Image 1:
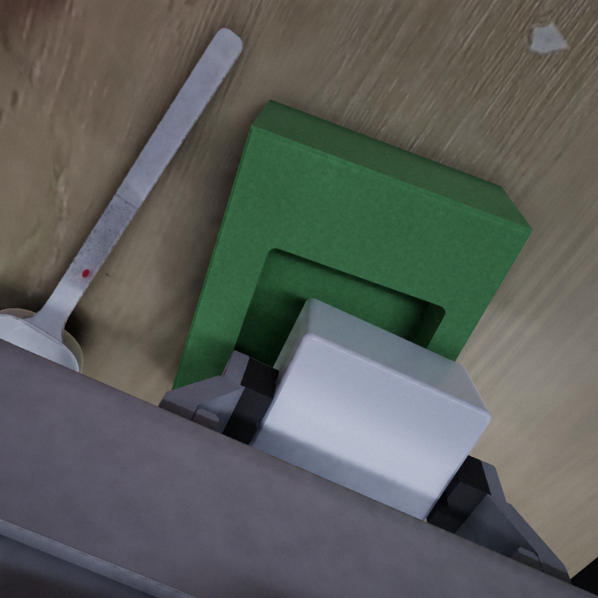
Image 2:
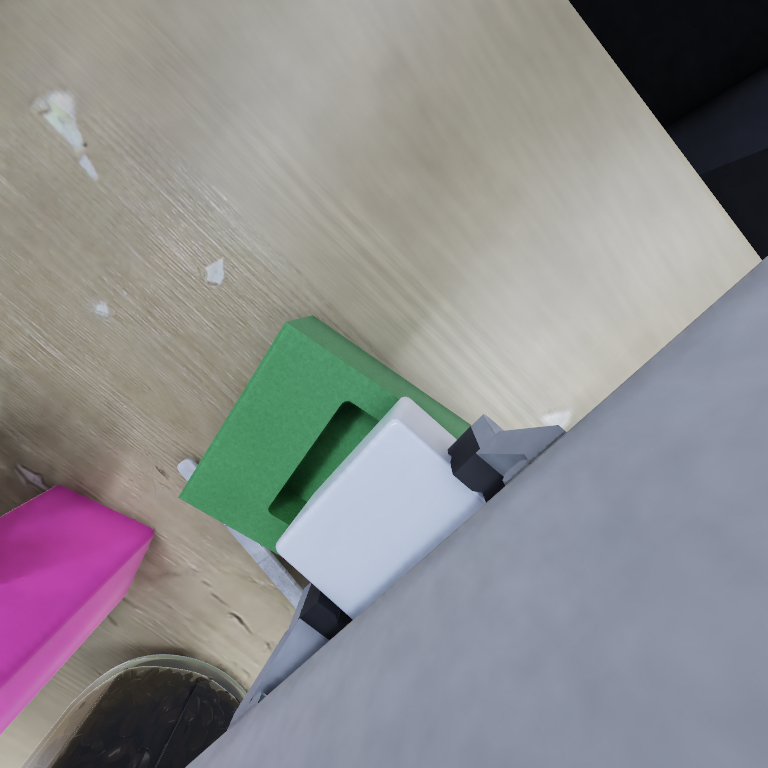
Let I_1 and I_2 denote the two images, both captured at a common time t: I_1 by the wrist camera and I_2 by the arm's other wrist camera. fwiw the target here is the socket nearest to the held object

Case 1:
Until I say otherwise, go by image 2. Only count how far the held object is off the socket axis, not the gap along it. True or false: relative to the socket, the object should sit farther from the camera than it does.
True

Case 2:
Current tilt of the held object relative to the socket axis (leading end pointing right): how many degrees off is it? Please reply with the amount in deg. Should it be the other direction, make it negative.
8.1

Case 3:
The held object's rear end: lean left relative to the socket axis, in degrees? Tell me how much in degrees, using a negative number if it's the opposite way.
8.1

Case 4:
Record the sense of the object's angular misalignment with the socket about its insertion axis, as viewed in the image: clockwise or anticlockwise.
clockwise

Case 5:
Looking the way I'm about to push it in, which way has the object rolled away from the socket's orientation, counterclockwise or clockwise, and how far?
Clockwise, 5.1°.

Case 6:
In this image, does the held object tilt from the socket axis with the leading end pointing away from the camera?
Yes
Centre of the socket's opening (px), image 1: (327, 351)
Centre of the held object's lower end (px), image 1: (349, 403)
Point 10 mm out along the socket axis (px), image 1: (325, 369)
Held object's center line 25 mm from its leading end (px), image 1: (353, 447)
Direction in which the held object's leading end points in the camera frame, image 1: [0.04, -0.33, 0.94]
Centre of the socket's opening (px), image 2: (366, 496)
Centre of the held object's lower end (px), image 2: (411, 499)
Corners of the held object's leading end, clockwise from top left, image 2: (404, 393), (526, 500), (418, 594), (309, 497)
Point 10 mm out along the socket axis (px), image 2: (364, 513)
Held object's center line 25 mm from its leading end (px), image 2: (405, 544)
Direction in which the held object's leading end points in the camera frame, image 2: [0.16, -0.17, 0.97]
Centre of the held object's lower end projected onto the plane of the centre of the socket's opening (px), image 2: (410, 489)
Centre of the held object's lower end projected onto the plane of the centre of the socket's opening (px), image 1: (350, 391)

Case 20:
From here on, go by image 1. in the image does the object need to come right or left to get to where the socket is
left

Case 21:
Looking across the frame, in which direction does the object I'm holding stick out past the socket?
To the right.

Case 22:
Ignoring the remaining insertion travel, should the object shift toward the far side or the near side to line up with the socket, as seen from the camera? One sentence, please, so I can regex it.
It should shift toward the near side.

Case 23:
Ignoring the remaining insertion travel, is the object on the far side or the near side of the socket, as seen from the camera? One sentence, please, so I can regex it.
It is on the far side.
